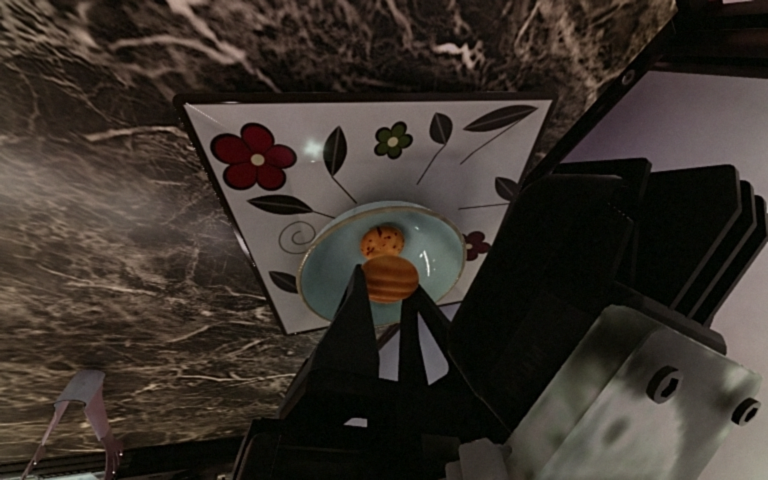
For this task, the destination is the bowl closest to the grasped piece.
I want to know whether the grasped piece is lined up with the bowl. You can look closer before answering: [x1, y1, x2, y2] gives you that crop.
[150, 20, 550, 420]
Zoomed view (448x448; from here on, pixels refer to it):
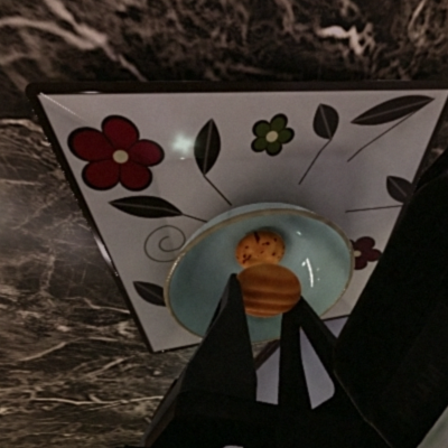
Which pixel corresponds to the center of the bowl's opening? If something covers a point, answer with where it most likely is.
[264, 291]
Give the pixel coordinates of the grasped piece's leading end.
[265, 287]
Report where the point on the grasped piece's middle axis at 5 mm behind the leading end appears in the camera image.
[266, 294]
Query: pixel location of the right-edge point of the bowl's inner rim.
[349, 263]
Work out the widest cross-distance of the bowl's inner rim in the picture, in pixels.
185
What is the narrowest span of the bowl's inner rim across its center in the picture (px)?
121
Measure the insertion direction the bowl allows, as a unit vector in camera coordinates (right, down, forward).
[-0.23, -0.62, 0.75]
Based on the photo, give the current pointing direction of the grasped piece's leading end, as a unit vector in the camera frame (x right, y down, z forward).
[-0.03, -0.62, 0.78]
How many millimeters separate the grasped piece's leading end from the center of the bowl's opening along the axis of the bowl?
12.0 mm
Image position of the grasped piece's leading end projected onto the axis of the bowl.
[269, 305]
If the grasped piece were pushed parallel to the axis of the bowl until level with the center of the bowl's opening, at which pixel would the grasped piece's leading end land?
[261, 273]
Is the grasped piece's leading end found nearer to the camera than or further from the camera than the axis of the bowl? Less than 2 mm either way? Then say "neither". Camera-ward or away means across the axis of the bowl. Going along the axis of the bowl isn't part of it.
Nearer
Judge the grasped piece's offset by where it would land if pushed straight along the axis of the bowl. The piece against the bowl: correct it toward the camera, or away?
away
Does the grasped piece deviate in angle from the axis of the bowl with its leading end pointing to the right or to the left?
Right
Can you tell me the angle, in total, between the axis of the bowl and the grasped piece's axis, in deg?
12
